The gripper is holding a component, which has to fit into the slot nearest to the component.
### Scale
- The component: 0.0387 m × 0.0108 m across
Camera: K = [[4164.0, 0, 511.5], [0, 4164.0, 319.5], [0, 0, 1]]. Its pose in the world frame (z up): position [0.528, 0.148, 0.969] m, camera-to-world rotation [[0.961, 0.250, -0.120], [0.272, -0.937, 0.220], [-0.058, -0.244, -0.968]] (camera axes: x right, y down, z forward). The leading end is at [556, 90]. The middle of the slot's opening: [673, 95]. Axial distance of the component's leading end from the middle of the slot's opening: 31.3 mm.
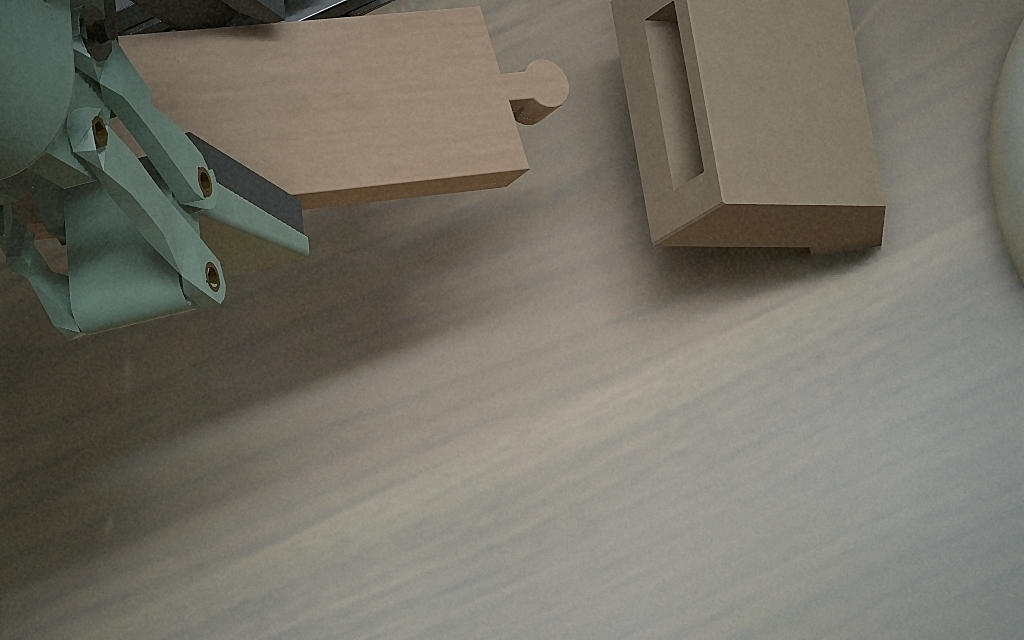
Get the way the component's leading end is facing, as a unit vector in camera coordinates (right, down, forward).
[0.82, -0.11, 0.56]
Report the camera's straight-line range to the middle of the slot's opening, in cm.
94.1 cm
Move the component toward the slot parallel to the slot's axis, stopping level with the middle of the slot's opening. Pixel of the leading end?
[674, 93]
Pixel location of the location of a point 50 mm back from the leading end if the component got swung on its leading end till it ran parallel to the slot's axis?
[359, 84]
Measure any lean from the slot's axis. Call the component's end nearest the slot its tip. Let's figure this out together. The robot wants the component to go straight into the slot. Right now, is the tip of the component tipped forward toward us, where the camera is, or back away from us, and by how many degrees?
Back away from us, 3 degrees.
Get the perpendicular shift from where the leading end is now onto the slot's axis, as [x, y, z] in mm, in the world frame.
[0.0, -0.3, -0.2]
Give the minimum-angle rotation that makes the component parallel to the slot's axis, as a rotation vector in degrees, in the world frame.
[-3, -2, -6]
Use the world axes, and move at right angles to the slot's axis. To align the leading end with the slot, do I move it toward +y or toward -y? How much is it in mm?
0 mm
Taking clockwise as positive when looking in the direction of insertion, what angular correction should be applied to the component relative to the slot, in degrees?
3°
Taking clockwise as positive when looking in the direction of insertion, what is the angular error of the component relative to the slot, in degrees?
-3°
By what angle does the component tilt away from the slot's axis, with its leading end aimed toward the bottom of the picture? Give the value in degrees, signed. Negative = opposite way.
-6
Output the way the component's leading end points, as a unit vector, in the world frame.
[0.69, 0.45, -0.56]
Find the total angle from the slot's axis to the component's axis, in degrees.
7 degrees
